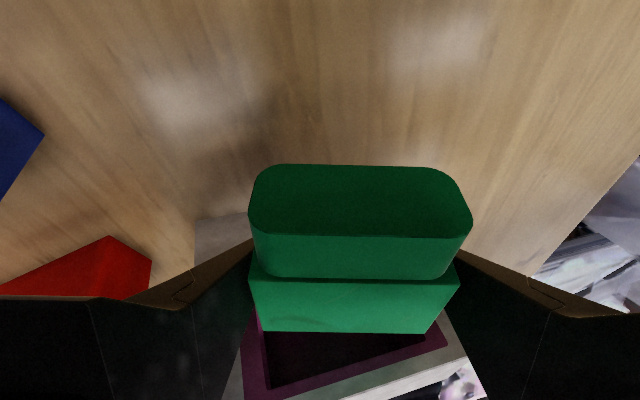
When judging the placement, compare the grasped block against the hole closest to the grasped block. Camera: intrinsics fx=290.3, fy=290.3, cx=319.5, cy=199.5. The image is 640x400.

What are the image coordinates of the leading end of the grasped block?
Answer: (342, 294)
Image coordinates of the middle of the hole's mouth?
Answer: (337, 321)
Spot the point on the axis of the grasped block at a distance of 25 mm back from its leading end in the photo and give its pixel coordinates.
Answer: (347, 261)
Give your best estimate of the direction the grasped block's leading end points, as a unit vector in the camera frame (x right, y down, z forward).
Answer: [-0.02, 0.71, 0.71]
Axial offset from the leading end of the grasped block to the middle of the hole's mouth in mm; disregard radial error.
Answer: 10.5 mm
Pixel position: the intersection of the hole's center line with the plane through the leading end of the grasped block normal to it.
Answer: (339, 310)
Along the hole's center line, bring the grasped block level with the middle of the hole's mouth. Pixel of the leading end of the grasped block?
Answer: (340, 305)
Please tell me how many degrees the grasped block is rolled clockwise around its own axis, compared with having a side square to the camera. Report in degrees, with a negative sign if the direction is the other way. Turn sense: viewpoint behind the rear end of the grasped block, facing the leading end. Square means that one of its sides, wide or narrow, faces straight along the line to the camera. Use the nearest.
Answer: -11
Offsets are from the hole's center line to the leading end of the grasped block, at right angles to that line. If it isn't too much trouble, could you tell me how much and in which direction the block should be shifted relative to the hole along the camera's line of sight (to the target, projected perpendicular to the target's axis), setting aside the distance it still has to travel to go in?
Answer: 7.1 mm toward the camera
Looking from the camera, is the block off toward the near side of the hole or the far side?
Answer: Far side
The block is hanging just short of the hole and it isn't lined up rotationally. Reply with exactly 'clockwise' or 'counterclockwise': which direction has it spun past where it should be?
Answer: clockwise
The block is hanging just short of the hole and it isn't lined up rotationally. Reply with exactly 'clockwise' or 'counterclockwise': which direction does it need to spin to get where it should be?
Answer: counterclockwise
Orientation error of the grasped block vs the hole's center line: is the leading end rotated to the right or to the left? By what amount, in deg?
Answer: 0°
